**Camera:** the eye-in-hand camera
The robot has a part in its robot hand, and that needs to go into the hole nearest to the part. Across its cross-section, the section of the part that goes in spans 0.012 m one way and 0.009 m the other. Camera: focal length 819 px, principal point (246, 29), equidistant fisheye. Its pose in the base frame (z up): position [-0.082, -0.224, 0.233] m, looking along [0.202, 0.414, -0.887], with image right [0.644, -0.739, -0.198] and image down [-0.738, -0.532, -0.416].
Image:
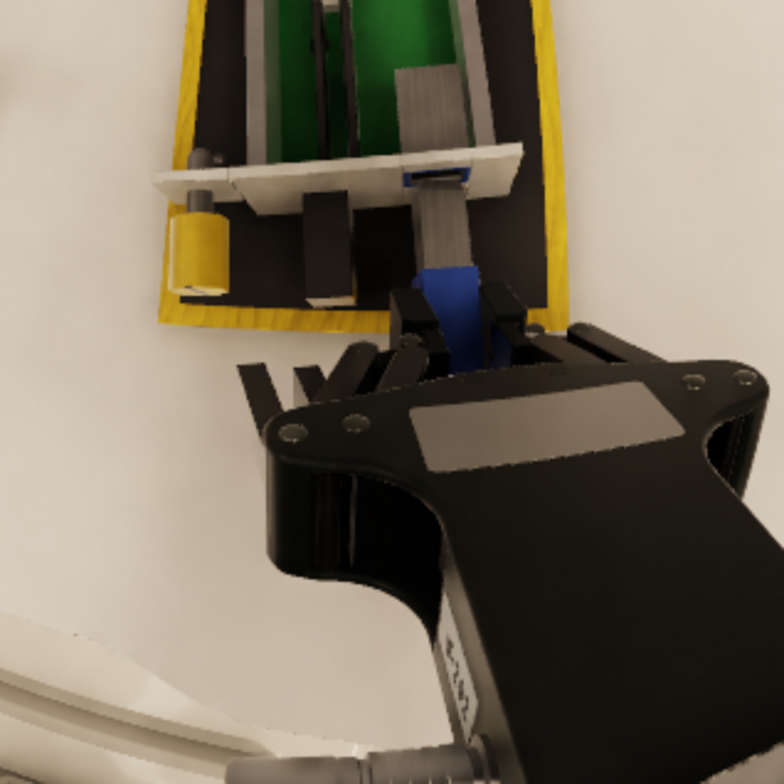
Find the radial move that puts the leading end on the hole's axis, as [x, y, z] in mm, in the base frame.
[0.1, -0.1, 1.8]
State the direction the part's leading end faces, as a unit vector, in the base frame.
[0.74, 0.67, -0.07]
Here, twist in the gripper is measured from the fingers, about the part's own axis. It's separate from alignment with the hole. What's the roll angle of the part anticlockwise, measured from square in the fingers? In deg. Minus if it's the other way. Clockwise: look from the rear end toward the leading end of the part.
-2
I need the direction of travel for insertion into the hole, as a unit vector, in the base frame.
[0.74, 0.67, -0.04]
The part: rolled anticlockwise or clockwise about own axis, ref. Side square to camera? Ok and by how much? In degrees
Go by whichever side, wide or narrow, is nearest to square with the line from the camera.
14 deg clockwise
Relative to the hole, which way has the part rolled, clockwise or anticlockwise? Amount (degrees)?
12 deg clockwise
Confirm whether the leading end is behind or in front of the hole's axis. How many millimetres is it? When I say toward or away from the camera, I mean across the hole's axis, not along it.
Unclear from this view: somewhere between 6.0 mm in front and 4.0 mm behind. A closer look or another angle would help.
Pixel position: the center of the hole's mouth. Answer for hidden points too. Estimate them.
(436, 177)
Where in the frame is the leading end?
(436, 184)
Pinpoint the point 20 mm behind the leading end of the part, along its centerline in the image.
(443, 260)
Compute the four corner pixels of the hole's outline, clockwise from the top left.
(409, 174), (464, 169), (462, 180), (410, 185)
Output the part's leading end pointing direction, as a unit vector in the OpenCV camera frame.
[-0.01, -0.87, 0.49]
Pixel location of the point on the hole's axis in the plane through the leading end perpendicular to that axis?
(437, 182)
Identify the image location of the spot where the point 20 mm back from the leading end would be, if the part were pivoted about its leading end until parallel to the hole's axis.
(442, 261)
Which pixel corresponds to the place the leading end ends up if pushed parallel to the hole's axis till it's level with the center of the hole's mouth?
(436, 179)
